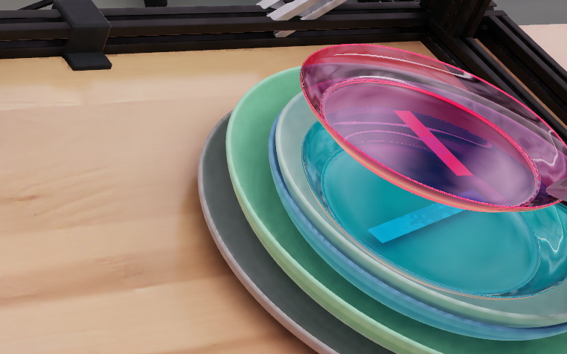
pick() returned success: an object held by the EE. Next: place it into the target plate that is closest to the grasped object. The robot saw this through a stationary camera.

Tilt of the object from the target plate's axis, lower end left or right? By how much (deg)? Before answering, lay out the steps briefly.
Lower end at x=429, y=143
10 mm back along its center line: x=436, y=127
If it were straight, that would be at x=437, y=128
The difference has a component of 0.8 px left
At about 1.89 px/mm, that's 0.8 / 1.89 = 0.4 mm
Its back end leans asin(0.4 / 10) = 2° that way, so its lower end points right
Answer: right, 2°

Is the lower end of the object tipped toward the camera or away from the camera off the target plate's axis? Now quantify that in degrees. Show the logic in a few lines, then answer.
Lower end at x=429, y=143
10 mm back along its center line: x=436, y=127
If it were straight, that would be at x=437, y=128
The difference has a component of 0.7 px away from the camera
At about 0.9 px/mm, that's 0.7 / 0.9 = 0.8 mm
Its back end leans asin(0.8 / 10) = 5° that way, so its lower end points toward the camera
Answer: toward, 5°

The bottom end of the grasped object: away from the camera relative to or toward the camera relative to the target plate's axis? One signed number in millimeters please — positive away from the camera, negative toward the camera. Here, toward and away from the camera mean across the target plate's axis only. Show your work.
Lower end at x=429, y=143, target plate at x=453, y=188
Gap along the axis ≈ 7.6 mm
Pushed straight in, it lands at x=424, y=154
Its miss has a component of 17.3 px away from the camera
Scale that way ≈ 0.94 px/mm
Offset = 17.3 / 0.94 = 18.4 mm
Answer: +18.4

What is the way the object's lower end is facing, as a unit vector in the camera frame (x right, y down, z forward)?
[-0.33, 0.82, 0.47]
